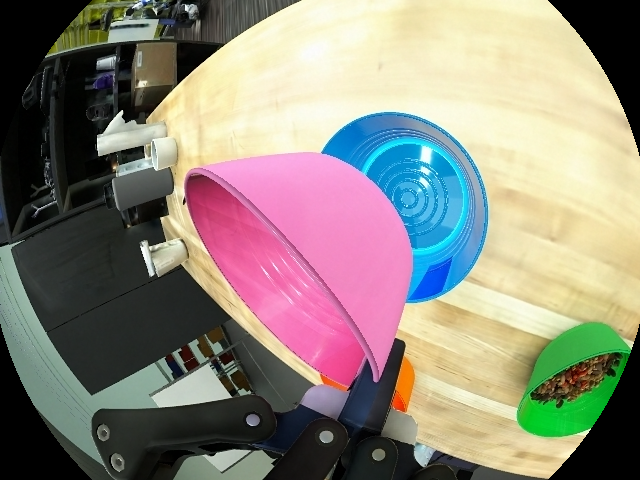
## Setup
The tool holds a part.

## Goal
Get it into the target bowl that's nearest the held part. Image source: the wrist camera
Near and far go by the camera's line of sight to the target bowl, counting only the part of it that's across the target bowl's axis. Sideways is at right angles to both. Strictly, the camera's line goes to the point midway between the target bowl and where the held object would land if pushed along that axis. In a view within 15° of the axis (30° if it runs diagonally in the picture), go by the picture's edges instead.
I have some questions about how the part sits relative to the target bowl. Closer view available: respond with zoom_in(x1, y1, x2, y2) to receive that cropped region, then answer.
zoom_in(240, 0, 610, 370)
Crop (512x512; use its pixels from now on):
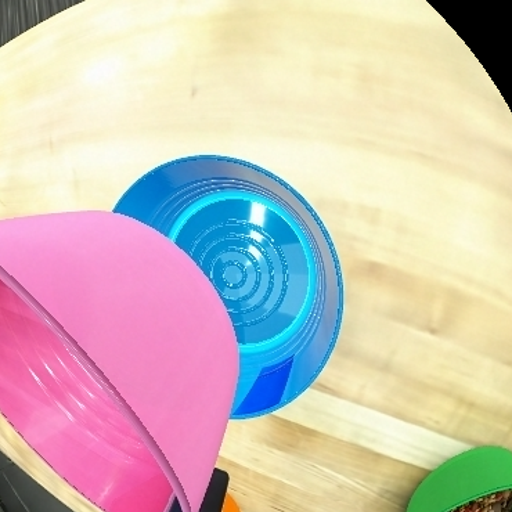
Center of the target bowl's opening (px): [202, 297]
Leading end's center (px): [126, 328]
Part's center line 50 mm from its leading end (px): [26, 414]
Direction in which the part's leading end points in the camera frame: [0.65, -0.55, 0.52]
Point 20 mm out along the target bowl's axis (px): [181, 310]
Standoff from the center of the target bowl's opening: 31 mm
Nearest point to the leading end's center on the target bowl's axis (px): [165, 320]
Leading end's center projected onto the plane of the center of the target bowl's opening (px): [166, 305]
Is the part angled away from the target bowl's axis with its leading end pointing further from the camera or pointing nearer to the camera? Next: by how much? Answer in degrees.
Nearer, 12.7°
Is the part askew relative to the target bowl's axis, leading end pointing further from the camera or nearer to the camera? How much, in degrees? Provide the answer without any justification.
Nearer, 12.7°
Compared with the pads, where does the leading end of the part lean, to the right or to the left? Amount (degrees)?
Right, 13.6°
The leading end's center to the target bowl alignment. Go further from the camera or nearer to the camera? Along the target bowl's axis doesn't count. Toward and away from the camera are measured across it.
Nearer
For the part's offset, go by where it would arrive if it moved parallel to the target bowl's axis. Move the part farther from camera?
No
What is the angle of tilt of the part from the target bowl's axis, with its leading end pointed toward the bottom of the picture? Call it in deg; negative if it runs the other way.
-9.7
